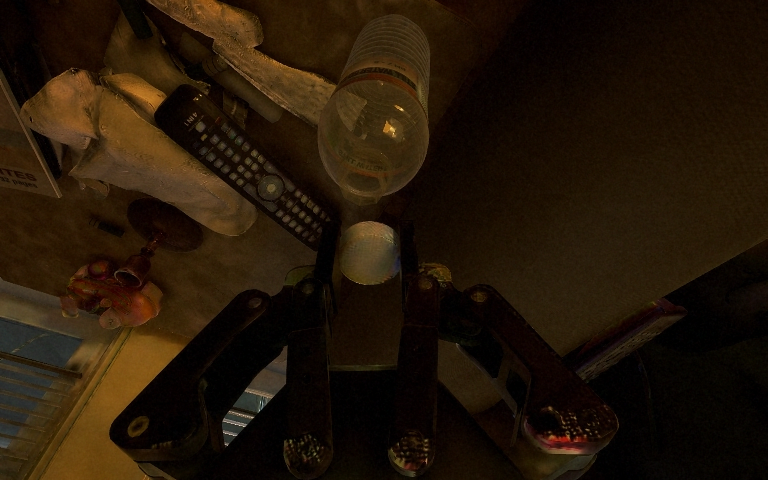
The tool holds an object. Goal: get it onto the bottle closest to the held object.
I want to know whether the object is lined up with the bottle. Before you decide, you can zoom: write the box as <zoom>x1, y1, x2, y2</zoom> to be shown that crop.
<zoom>280, 140, 450, 310</zoom>
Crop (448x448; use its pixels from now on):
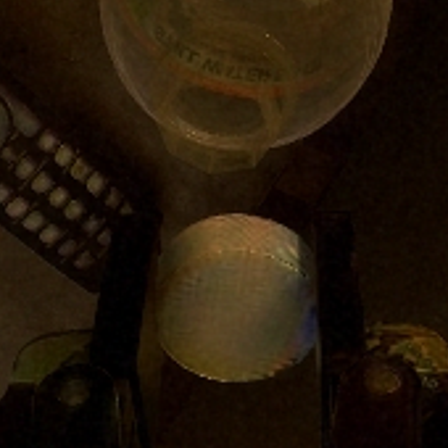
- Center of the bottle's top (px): [215, 126]
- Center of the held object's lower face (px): [238, 283]
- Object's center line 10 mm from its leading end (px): [237, 319]
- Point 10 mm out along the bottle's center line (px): [208, 159]
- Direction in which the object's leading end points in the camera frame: [-0.01, -0.59, 0.81]
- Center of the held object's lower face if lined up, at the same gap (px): [187, 249]
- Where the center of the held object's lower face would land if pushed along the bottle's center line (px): [259, 159]
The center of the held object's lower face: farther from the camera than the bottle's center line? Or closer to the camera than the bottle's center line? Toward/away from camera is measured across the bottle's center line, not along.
Farther
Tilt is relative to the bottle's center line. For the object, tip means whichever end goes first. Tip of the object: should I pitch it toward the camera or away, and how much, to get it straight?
Toward, 9°
